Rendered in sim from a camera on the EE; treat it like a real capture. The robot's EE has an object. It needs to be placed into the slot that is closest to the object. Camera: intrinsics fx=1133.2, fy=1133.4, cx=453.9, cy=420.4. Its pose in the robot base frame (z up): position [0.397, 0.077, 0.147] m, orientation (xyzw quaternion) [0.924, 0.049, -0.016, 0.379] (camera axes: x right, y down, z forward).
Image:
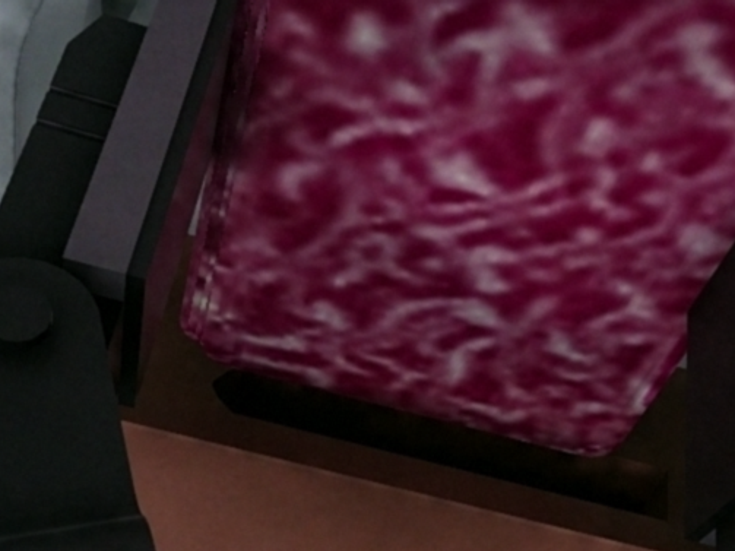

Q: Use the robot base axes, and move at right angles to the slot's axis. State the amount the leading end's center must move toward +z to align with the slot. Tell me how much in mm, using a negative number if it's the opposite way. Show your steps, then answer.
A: Move to the right ≈ 7.9 mm, along [0.96, -0.20, 0.18]
Move further from the camera ≈ 0.5 mm, along [0.17, -0.04, -0.98]
z: 7.9 × 0.18 + 0.5 × -0.98 = 0.9 mm
Final answer: 0.9

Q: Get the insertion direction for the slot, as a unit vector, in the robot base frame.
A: [-0.20, -0.98, 0.00]

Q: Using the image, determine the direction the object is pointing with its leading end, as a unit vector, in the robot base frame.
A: [-0.22, -0.97, -0.11]

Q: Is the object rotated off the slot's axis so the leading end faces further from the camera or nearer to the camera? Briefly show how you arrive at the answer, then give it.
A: If it were straight, the object would be seen about 47° from end-on
It's seen about 41° from end-on
Its tail end leans 47 - 41 = 6° nearer to the camera, so its leading end points further from the camera
Final answer: further

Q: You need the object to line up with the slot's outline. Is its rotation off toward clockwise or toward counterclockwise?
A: It's off toward counterclockwise.

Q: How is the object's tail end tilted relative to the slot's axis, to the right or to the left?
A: right

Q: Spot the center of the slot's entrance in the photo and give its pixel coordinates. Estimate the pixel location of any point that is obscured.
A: [448, 439]

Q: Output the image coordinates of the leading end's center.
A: [404, 396]

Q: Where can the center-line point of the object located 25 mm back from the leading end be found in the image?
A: [457, 272]

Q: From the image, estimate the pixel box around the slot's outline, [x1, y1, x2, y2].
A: [221, 363, 667, 517]

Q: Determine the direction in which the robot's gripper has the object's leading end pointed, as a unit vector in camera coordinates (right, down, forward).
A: [-0.29, 0.58, 0.76]

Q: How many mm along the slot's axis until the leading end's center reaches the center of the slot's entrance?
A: 5.2 mm

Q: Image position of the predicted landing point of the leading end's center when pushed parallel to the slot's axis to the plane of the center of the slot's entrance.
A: [395, 421]
